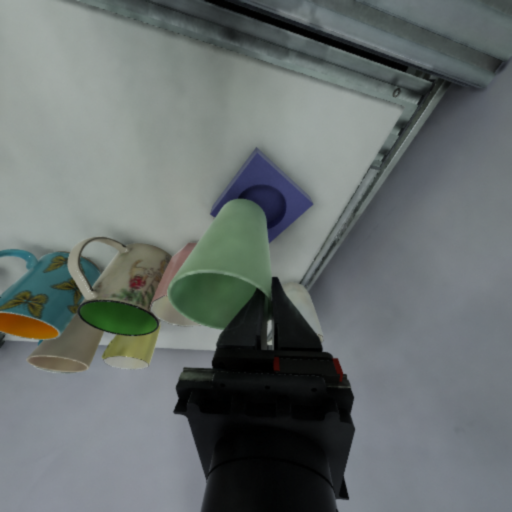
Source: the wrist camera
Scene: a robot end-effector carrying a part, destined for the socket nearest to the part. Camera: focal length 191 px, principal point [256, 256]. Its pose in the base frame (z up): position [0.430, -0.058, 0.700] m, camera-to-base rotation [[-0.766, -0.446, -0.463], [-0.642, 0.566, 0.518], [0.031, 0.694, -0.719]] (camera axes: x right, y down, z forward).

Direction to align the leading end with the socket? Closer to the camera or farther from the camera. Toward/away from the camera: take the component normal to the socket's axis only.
closer
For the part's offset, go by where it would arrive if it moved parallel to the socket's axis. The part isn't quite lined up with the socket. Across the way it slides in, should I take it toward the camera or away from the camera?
toward
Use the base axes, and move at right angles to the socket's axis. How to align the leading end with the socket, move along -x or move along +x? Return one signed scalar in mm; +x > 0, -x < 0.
-13
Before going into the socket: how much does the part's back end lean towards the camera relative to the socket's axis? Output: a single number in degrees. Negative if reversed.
0.0
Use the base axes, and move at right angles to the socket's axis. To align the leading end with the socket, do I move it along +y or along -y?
-y
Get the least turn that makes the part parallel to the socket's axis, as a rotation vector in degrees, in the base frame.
[5, -6, 0]
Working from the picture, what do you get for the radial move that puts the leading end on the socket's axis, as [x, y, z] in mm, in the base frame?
[-13.5, -20.6, 0.0]
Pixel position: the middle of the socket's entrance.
[260, 209]
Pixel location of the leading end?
[243, 219]
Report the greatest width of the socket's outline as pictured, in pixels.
51 px
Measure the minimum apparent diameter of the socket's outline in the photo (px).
45 px
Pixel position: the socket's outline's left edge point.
[235, 210]
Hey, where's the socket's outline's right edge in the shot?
[286, 208]
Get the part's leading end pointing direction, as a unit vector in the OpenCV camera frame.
[0.10, -0.69, 0.72]
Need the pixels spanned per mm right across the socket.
0.8
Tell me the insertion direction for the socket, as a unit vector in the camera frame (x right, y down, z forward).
[-0.03, -0.69, 0.72]
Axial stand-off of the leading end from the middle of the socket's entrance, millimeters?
Hard to tell from this far: probably 0 to 16 mm. A closer look would settle it.
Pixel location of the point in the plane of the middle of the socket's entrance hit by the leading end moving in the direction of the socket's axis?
[243, 214]
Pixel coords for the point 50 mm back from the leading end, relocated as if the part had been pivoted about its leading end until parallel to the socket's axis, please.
[242, 244]
